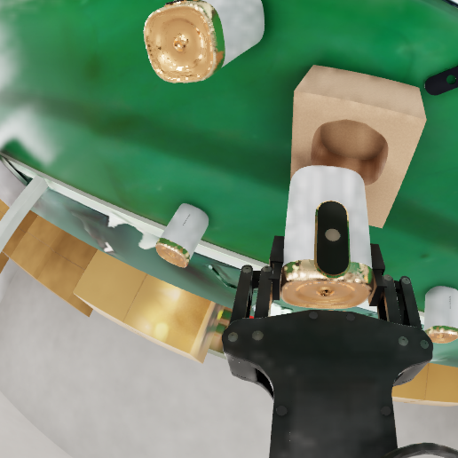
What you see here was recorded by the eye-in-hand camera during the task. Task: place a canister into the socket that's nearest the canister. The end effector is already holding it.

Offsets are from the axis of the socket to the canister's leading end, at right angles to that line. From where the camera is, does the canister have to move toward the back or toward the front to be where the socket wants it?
front
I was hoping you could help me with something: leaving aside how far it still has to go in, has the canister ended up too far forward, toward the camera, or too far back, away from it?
back
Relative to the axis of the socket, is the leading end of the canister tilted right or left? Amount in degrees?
12° left
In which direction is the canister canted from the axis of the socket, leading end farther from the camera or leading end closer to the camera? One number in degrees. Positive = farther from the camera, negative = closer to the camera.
-4
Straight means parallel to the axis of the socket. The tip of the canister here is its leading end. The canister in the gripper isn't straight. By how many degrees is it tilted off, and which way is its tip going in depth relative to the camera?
4°, tip toward the camera
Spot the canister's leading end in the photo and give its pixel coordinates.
[326, 190]
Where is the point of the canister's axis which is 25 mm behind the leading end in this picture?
[326, 220]
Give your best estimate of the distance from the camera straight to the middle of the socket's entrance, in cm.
19.3 cm
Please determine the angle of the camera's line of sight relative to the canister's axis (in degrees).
50
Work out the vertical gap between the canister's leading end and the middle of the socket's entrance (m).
0.0197
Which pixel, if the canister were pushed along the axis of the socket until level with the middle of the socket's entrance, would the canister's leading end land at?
[331, 172]
